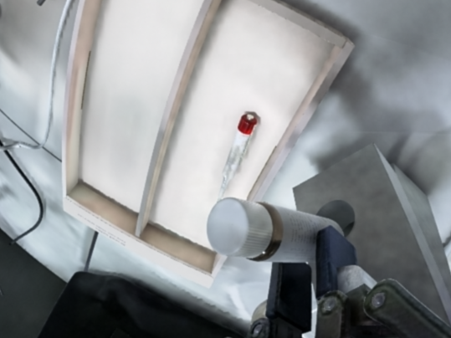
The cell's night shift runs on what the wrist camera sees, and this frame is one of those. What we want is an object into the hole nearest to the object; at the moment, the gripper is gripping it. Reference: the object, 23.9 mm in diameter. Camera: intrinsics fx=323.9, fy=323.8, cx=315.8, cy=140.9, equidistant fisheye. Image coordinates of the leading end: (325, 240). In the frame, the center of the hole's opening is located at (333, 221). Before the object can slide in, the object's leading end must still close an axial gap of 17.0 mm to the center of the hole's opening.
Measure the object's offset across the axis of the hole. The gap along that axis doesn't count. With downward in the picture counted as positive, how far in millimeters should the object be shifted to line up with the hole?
-12 mm

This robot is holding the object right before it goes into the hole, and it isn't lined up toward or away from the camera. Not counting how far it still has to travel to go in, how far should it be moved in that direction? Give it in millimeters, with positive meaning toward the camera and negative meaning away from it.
-15 mm

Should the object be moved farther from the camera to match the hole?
Yes

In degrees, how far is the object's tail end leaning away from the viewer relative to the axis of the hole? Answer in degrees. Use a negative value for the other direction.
-11

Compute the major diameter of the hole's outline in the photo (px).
47 px

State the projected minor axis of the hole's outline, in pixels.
38 px

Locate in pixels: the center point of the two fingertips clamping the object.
(313, 249)

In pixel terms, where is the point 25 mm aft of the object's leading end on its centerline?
(301, 237)

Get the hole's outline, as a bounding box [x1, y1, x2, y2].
[312, 199, 354, 244]

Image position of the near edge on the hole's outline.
(350, 232)

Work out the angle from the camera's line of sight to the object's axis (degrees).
27 degrees

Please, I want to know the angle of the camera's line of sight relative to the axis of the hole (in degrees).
36 degrees

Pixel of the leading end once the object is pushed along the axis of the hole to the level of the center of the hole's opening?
(339, 249)

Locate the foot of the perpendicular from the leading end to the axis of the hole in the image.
(319, 211)
